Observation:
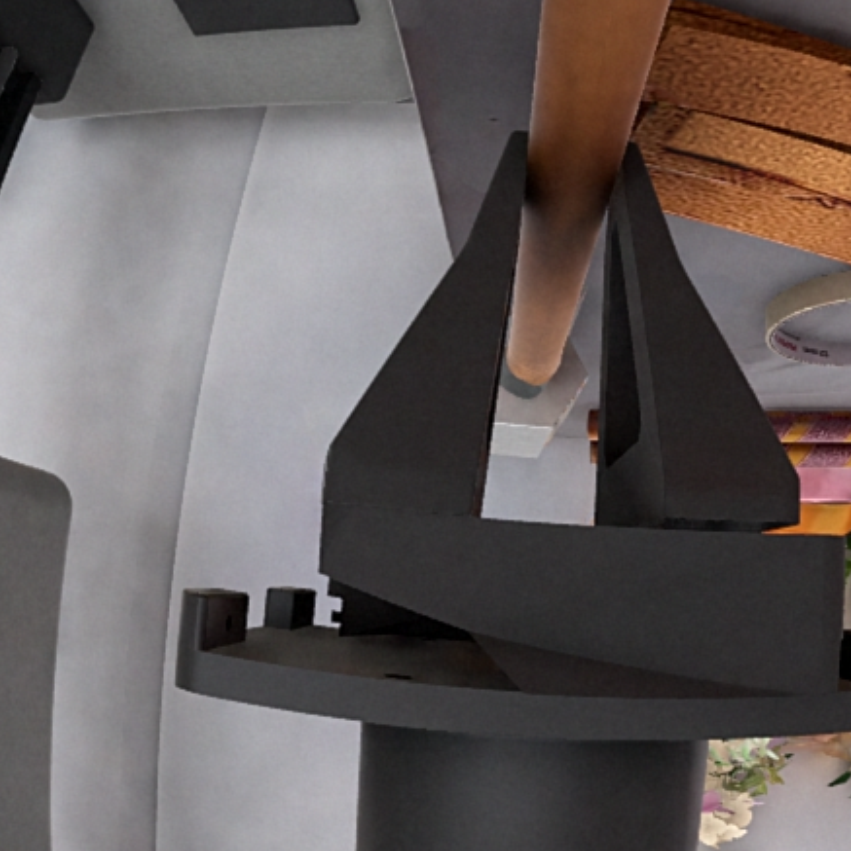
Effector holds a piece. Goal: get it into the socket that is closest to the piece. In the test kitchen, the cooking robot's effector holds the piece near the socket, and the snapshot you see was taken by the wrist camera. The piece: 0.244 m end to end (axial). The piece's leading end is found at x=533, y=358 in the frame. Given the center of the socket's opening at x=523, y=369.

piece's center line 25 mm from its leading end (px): x=538, y=336
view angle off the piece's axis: 17.2°
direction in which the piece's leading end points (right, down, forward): [-0.05, 0.31, 0.95]
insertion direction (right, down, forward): [-0.07, 0.31, 0.95]
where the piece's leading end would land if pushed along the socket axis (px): x=533, y=360
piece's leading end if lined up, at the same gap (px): x=524, y=368

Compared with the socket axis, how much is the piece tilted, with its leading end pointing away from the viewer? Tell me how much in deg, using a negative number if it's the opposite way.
0.5

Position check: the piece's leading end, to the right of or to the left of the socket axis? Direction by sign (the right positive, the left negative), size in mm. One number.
2.4

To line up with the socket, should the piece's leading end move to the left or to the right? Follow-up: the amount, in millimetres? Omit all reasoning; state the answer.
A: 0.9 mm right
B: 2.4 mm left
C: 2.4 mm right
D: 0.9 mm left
B

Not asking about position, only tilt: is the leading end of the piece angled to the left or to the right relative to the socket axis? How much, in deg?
1.1° right

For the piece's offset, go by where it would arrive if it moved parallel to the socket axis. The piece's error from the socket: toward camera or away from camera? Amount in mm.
Away from camera, 4.1 mm.
